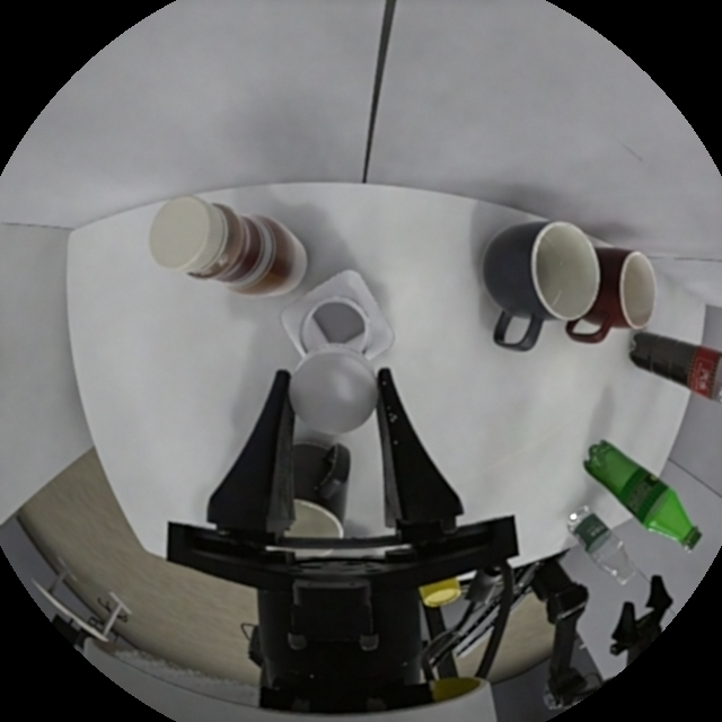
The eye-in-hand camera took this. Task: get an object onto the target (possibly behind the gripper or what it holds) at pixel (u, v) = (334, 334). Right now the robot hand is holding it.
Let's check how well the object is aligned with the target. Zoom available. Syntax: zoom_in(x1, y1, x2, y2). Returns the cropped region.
zoom_in(220, 250, 440, 470)
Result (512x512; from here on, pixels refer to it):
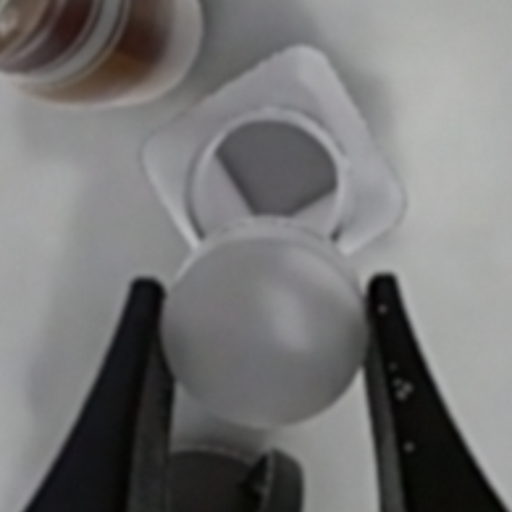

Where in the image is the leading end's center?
[268, 309]

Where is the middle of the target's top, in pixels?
[267, 194]

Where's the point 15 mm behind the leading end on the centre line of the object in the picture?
[264, 336]

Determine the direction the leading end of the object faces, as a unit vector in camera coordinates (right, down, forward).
[-0.04, -0.27, 0.96]

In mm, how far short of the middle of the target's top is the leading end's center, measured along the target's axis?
Hard to tell from nearly end-on: roughly 0 to 14 mm. A side view would settle it.

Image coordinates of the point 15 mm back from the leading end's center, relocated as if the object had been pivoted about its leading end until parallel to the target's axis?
[264, 334]

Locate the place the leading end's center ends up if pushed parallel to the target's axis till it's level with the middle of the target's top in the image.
[269, 303]

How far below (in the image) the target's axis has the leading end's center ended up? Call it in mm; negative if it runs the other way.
24.4

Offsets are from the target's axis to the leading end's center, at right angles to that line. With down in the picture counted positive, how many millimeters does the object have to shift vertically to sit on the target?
-24.4 mm

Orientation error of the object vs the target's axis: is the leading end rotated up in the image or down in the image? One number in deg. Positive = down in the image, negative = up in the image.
-1.4
